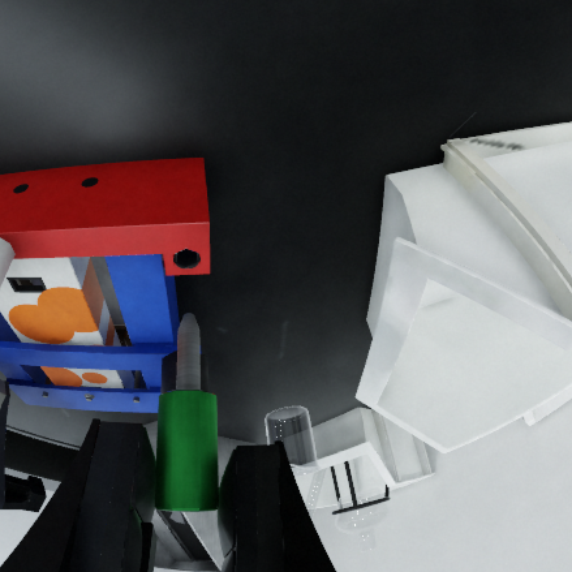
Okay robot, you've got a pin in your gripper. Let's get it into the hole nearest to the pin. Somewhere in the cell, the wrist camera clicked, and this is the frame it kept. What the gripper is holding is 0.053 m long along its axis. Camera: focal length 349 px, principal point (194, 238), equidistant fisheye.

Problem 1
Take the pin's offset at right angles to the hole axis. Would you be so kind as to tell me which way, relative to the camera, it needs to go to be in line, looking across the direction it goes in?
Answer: Away from the camera
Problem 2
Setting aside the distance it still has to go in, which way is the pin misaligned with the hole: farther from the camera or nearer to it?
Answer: Nearer
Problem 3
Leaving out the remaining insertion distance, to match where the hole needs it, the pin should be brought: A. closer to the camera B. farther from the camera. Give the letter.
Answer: B
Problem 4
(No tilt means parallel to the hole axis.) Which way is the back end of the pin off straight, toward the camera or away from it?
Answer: Away from the camera, by 6°.
